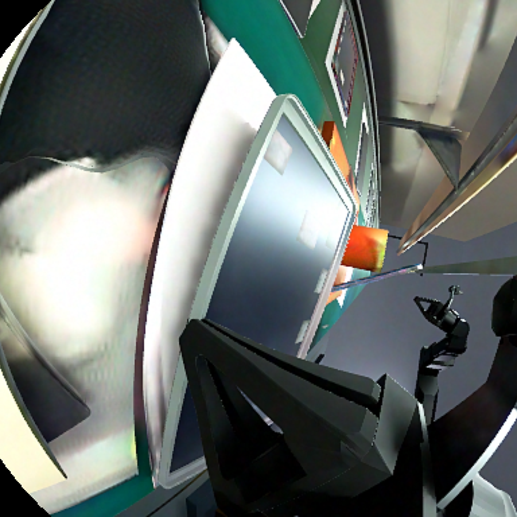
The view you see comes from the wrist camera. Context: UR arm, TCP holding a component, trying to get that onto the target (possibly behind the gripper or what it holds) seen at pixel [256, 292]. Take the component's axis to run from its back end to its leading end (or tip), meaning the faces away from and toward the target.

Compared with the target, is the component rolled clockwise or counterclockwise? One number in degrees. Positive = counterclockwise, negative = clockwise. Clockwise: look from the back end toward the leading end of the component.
-5
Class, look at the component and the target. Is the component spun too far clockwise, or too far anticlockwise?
clockwise
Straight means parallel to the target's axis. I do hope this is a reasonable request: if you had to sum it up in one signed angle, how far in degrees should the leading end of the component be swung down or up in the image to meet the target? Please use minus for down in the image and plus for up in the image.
-7°
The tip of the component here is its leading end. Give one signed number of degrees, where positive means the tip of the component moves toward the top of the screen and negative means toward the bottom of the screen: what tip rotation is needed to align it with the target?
-7
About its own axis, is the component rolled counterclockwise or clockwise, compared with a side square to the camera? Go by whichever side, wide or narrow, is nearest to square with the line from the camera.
Counterclockwise
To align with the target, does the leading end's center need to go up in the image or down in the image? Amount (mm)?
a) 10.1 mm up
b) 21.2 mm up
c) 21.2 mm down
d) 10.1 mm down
b
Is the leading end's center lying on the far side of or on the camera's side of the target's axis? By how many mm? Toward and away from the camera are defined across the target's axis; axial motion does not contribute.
Unclear from this view: probably between 12.0 mm to the camera's side and 2.0 mm to the camera's side. A closer look or another angle would help.
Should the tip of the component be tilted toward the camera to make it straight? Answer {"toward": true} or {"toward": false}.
{"toward": true}
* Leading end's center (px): (271, 326)
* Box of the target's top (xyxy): [155, 33, 322, 491]
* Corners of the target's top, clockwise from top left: (230, 33), (322, 169), (274, 391), (155, 491)
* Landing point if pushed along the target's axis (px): (246, 317)
